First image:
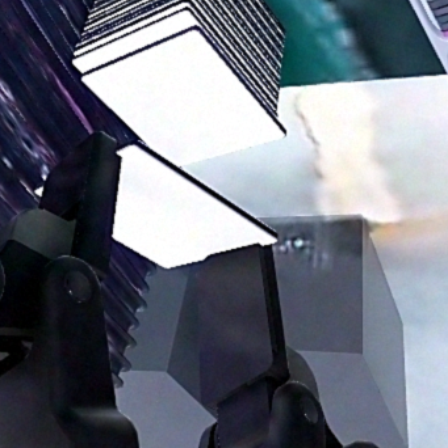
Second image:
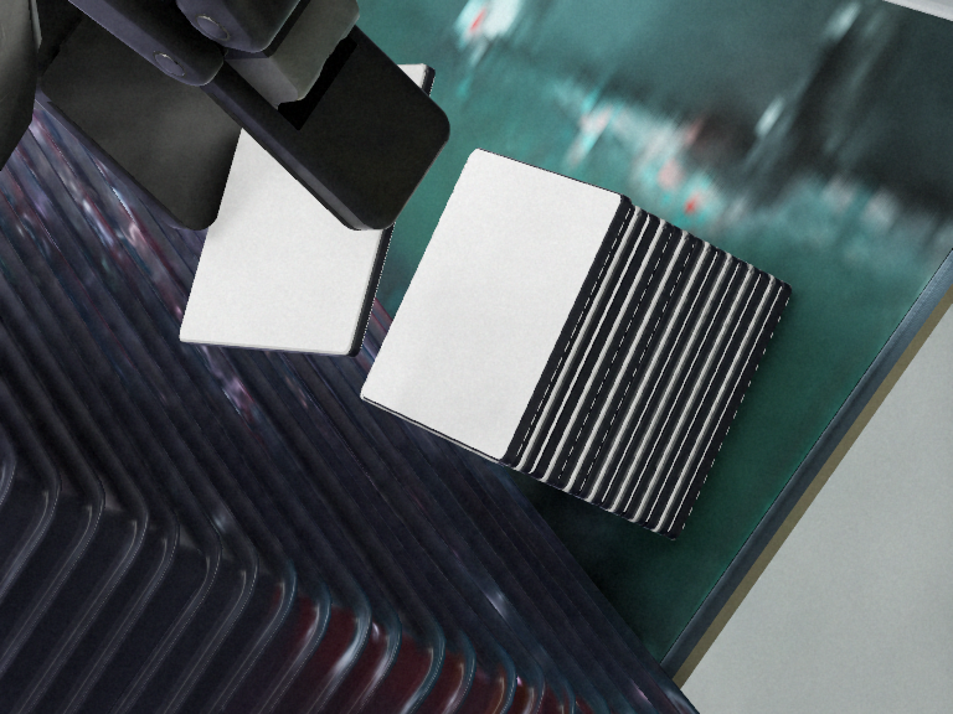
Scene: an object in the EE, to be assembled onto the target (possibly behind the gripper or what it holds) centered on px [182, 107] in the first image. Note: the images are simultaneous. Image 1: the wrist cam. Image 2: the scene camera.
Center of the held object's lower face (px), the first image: [153, 208]
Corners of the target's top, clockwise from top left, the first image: [77, 77], [196, 27], [288, 137], [171, 170]
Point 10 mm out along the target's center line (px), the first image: [174, 132]
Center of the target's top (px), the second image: [487, 298]
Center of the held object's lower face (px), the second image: [309, 210]
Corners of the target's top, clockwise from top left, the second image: [474, 144], [625, 192], [500, 464], [358, 397]
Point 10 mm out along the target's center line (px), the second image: [437, 274]
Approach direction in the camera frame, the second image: [0.77, 0.36, 0.52]
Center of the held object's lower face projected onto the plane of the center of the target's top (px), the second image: [488, 296]
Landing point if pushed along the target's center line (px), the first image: [183, 107]
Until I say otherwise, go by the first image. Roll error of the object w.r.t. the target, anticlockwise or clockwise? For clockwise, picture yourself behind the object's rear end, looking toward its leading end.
Anticlockwise
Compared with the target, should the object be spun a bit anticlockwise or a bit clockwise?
clockwise
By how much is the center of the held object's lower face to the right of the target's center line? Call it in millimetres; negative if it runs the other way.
0
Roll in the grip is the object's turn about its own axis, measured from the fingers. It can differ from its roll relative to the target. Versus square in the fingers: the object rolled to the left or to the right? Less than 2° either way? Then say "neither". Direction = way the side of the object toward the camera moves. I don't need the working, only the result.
neither
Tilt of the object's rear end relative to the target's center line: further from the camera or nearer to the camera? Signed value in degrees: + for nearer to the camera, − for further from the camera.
-6
